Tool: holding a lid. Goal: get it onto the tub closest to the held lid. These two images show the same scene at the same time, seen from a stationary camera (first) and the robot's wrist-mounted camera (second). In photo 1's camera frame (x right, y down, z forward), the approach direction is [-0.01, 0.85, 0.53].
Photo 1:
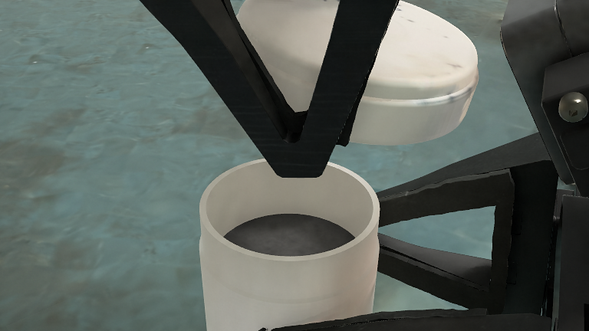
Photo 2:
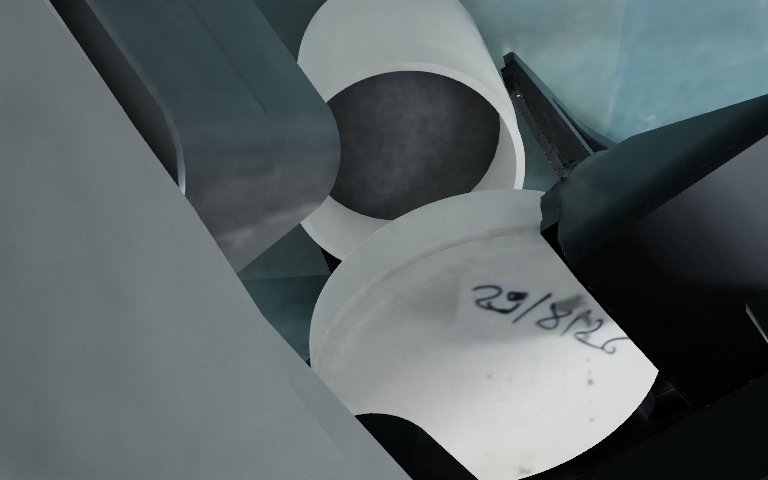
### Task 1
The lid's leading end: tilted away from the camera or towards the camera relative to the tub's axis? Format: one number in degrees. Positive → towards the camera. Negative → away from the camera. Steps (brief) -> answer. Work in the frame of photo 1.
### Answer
If it were straight, the lid would be seen about 66° from end-on
It's seen about 65° from end-on
Its back end leans 66 - 65 = 1° towards the camera, so its leading end points away from the camera
Answer: -1
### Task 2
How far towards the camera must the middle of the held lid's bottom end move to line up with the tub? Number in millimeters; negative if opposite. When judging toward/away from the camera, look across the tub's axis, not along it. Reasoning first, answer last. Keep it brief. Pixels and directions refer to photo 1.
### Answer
Photo 1: leading end at (346, 82), tub at (289, 202)
Photo 2: leading end at (476, 323), tub at (405, 176)
Let g be the gap along the axis, d the offset away from photo 1's camera, and s the offset to the right in photo 1
s ≈ 14.7 mm
In photo 1 it looks 31.5 mm out along the axis: 0.82 g + 0.57 d - 0.03 s = 31.5
In photo 2 it looks 28.9 mm out along the axis: 0.47 g - 0.62 d + 0.63 s = 28.9
Solving: g = 39.9 mm, d = -1.4 mm
Answer: -1.4
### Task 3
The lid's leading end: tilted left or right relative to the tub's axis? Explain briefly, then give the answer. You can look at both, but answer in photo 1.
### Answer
Leading end at (346, 82)
10 mm back along its center line: (354, 46)
If it were straight, that would be at (348, 45)
The difference has a component of 6.0 px right
At about 3.97 px/mm, that's 6.0 / 3.97 = 1.5 mm
Its back end leans asin(1.5 / 10) = 9° that way, so its leading end points left
Answer: left
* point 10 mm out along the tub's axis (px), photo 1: (289, 173)
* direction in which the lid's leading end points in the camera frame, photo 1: [-0.16, 0.82, 0.54]
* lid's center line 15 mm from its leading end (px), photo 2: (496, 384)
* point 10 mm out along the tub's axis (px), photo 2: (408, 198)
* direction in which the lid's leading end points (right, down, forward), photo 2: [-0.15, -0.62, 0.77]
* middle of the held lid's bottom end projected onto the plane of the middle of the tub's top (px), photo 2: (452, 214)
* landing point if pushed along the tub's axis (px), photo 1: (339, 206)
